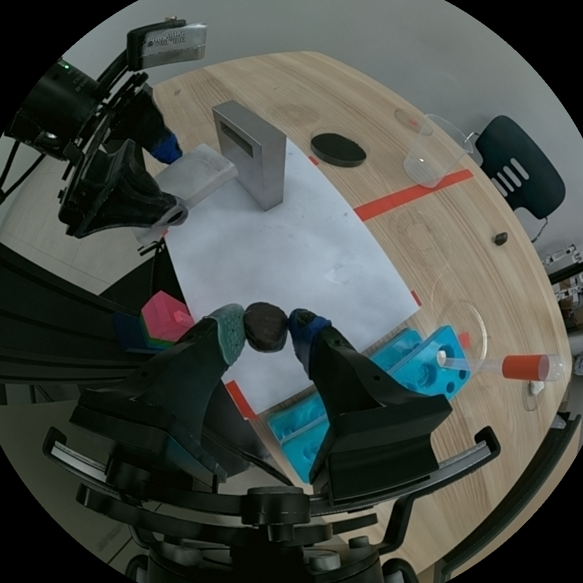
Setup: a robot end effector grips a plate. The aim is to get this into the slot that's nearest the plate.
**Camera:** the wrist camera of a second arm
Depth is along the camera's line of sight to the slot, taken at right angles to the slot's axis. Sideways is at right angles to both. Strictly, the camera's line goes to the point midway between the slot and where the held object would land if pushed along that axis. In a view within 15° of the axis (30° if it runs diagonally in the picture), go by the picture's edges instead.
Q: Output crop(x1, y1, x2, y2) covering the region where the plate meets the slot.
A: crop(130, 90, 300, 260)
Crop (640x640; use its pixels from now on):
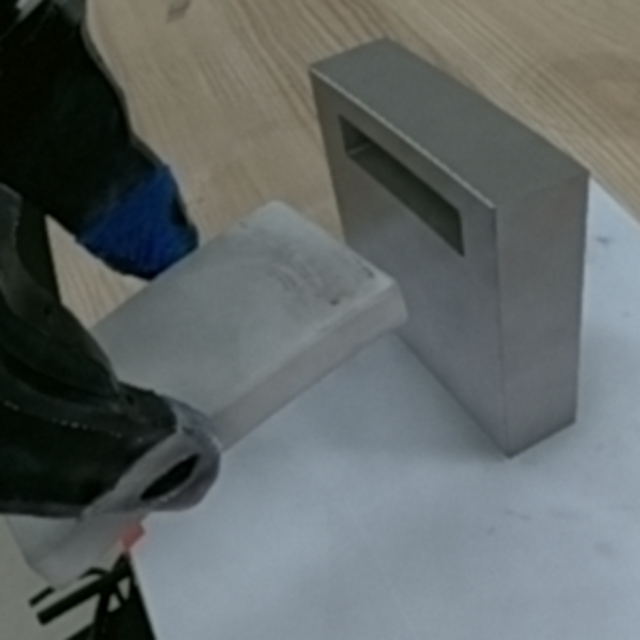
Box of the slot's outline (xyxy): [337, 111, 464, 259]
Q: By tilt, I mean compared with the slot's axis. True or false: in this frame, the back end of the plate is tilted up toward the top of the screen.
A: False
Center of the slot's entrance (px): (396,178)
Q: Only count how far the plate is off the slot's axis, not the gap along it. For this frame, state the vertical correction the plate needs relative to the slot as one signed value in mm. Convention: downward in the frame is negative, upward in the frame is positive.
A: +11.4 mm
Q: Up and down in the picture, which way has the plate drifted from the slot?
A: Down
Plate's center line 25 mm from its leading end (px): (257,305)
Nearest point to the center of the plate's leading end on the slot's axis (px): (322,212)
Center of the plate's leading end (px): (341,250)
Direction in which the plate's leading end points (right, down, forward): [0.74, -0.65, 0.17]
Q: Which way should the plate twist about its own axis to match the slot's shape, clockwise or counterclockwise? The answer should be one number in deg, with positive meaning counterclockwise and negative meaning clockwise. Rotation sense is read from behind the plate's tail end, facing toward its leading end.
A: -4
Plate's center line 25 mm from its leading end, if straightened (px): (252,297)
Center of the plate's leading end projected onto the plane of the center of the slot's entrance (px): (414,216)
